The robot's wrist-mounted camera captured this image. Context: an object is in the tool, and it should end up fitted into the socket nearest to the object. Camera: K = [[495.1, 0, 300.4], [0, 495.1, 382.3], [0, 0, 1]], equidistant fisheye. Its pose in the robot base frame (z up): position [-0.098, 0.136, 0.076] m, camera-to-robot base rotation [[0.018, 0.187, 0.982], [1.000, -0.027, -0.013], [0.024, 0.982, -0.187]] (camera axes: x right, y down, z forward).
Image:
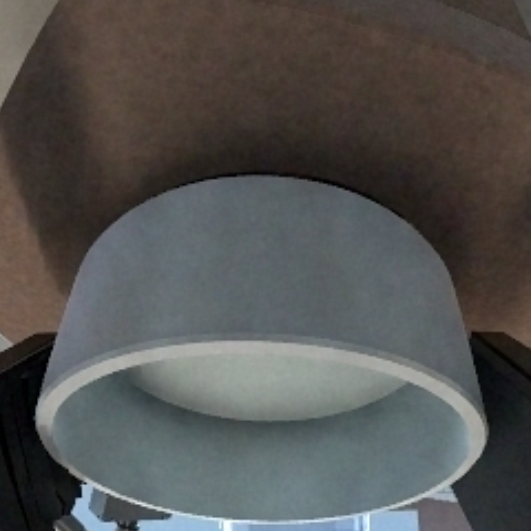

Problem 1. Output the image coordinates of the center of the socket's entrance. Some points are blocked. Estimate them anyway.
(264, 316)
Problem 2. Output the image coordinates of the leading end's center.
(263, 326)
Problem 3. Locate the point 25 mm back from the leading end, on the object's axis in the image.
(259, 455)
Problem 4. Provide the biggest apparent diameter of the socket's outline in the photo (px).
354 px
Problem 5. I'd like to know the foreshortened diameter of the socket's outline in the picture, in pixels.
226 px
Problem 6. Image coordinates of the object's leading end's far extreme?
(262, 412)
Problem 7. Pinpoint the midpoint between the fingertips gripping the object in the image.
(264, 407)
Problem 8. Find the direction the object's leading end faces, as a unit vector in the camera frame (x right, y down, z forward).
[-0.01, -0.86, 0.51]
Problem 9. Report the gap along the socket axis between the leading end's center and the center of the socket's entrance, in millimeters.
8 mm
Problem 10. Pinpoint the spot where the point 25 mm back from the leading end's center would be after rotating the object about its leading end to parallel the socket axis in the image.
(262, 456)
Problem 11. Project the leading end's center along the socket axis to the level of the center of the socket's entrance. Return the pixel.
(264, 292)
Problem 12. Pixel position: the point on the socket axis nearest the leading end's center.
(264, 349)
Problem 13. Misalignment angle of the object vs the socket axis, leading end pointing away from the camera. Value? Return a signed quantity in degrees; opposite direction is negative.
1
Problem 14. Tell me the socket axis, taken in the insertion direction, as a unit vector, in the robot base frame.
[0.32, -0.01, -0.95]
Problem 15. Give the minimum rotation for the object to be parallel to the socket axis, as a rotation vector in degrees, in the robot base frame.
[-1, 1, 0]
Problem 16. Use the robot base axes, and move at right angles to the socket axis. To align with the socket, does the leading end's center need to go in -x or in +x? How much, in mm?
+x, 7 mm
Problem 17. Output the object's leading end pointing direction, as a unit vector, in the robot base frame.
[0.34, 0.01, -0.94]
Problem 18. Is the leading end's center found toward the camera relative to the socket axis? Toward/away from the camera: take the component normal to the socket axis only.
Yes
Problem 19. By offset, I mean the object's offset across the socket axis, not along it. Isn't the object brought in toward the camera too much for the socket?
Yes
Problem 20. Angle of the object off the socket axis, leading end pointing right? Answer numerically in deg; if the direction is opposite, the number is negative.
1
